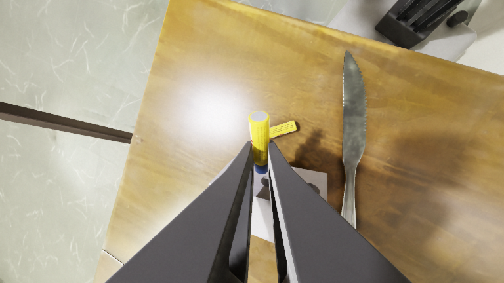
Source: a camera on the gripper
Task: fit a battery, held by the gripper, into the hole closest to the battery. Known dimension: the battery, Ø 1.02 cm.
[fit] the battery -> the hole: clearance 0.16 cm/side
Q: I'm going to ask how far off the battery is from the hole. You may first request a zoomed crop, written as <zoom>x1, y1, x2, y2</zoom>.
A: <zoom>230, 110, 330, 210</zoom>
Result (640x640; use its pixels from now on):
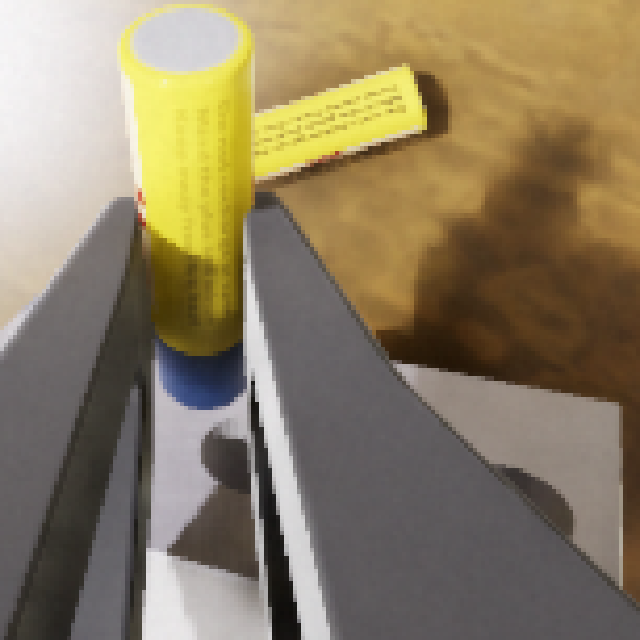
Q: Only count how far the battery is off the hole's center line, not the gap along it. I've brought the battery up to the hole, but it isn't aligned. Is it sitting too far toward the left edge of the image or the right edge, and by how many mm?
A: The left edge, 5.6 mm
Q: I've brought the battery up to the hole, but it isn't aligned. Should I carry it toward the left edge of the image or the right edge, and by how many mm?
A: The right edge, 5.6 mm
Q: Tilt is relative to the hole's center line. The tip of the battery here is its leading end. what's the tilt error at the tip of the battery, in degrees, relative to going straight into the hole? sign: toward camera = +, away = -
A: -19°
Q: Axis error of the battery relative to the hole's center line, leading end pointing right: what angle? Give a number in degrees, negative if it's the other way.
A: 0
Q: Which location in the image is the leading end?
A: (205, 376)
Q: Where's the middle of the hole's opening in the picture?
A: (259, 451)
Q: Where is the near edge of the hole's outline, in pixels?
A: (261, 494)
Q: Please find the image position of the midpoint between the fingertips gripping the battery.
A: (195, 241)
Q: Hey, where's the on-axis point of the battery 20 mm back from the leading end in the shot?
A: (198, 252)
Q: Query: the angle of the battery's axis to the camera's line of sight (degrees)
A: 34°
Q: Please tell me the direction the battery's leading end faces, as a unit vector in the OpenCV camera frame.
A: [0.08, 0.70, 0.71]
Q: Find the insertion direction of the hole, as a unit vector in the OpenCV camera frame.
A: [0.06, 0.90, 0.44]
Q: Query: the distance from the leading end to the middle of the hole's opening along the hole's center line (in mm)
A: 11.1 mm
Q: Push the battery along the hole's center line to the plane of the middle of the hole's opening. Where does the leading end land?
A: (209, 456)
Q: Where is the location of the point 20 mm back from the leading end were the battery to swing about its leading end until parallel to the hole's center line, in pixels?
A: (199, 210)
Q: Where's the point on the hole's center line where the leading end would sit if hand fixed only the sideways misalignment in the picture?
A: (258, 371)
